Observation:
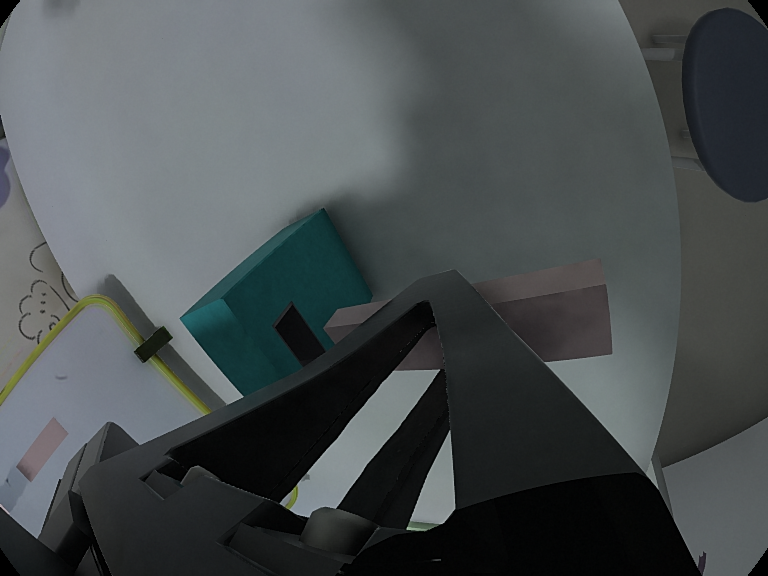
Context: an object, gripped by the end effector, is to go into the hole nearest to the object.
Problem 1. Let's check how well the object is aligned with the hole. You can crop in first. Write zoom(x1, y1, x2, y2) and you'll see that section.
zoom(170, 50, 620, 500)
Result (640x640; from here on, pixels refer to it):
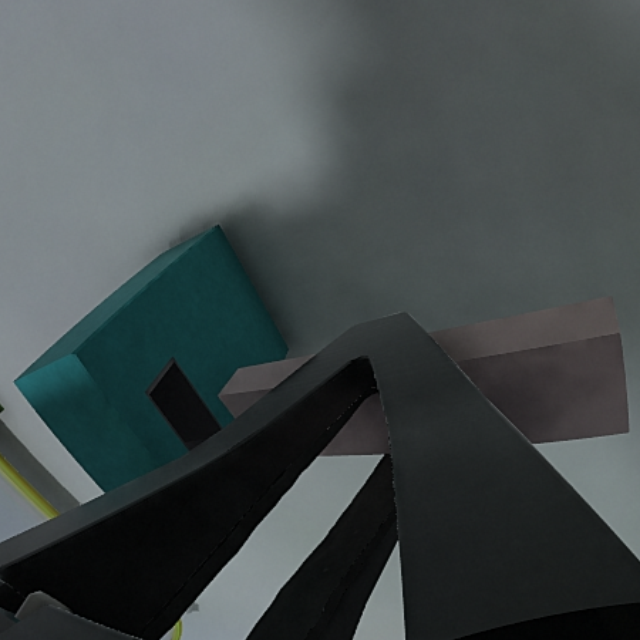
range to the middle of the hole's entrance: 10.5 cm
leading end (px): (251, 413)
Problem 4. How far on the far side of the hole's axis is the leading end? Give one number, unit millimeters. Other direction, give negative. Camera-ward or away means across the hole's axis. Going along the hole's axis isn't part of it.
7.0
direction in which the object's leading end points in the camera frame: [-0.78, 0.17, 0.61]
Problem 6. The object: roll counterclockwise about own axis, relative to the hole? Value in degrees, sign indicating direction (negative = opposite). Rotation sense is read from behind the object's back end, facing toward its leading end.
2
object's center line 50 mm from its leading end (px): (467, 390)
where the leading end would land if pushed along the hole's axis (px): (210, 422)
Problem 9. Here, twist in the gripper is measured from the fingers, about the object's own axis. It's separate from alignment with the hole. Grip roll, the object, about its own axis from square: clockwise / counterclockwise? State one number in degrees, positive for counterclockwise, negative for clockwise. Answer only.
1
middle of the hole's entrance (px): (190, 416)
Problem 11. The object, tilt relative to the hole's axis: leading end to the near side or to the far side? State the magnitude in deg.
far side, 13 degrees
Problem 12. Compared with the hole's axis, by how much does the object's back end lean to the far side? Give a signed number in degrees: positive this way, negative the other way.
-13
